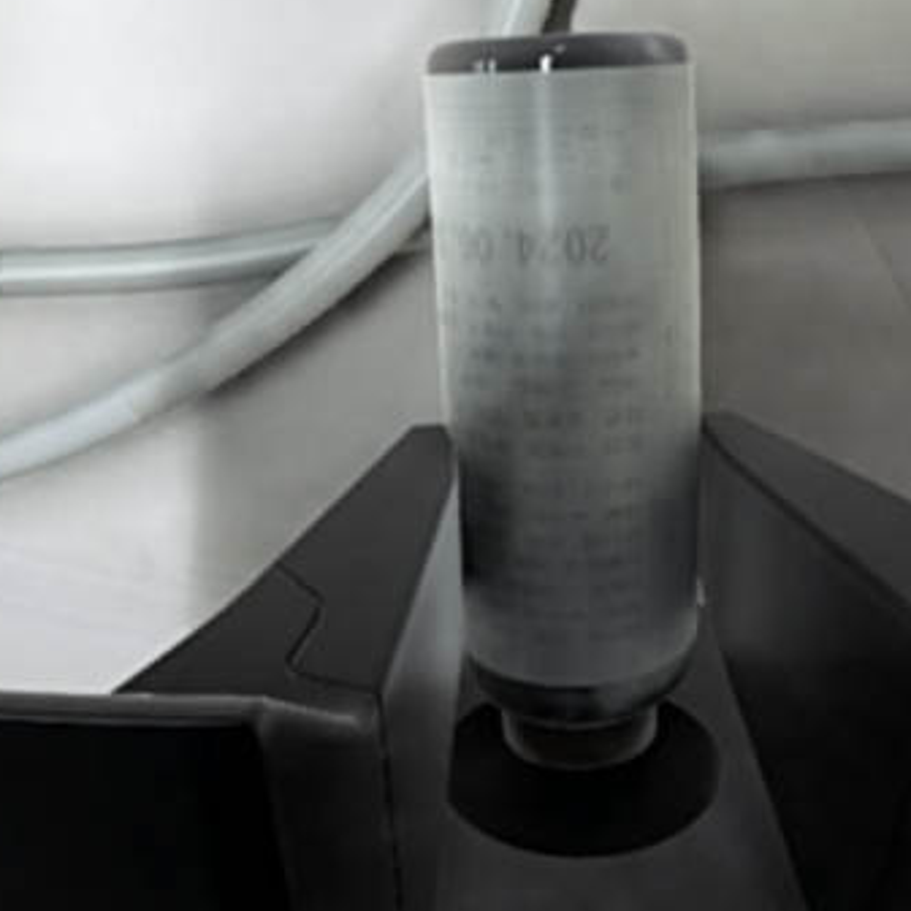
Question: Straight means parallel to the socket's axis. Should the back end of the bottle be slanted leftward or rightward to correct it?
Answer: It should be slanted rightward.

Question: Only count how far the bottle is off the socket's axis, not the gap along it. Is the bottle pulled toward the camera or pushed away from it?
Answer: pushed

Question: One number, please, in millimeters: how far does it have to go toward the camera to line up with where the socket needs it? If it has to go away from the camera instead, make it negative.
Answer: +3 mm

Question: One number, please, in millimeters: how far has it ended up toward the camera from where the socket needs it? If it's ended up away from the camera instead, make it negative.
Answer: -3 mm

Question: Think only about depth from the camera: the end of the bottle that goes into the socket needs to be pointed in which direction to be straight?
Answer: Away from the camera

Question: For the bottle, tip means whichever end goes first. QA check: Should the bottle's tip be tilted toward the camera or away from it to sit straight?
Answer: The tip should be tilted 3° away from the camera.
